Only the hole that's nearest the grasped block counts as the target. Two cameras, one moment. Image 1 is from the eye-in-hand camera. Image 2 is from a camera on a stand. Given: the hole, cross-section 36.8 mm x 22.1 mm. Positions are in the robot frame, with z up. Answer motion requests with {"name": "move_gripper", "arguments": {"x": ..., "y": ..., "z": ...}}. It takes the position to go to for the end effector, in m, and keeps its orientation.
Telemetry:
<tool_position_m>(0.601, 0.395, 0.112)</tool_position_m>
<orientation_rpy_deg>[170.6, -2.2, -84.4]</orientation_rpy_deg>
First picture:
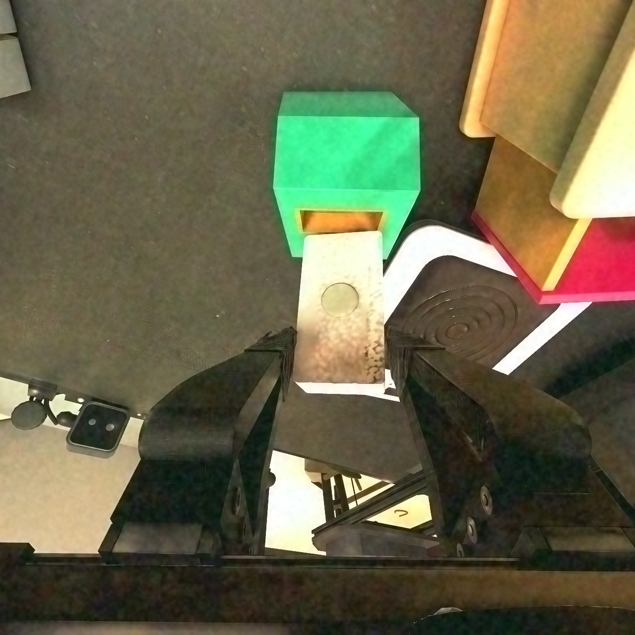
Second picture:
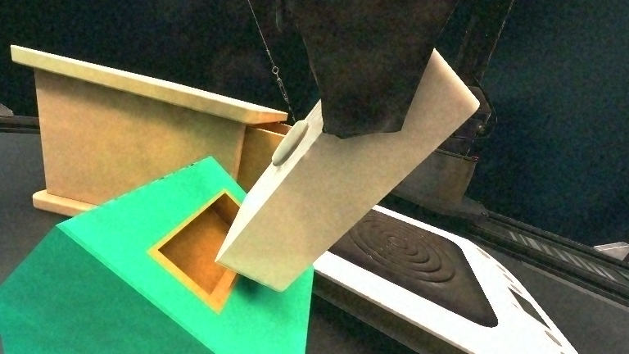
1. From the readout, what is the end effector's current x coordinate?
0.601
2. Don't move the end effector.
{"name": "move_gripper", "arguments": {"x": 0.601, "y": 0.395, "z": 0.112}}
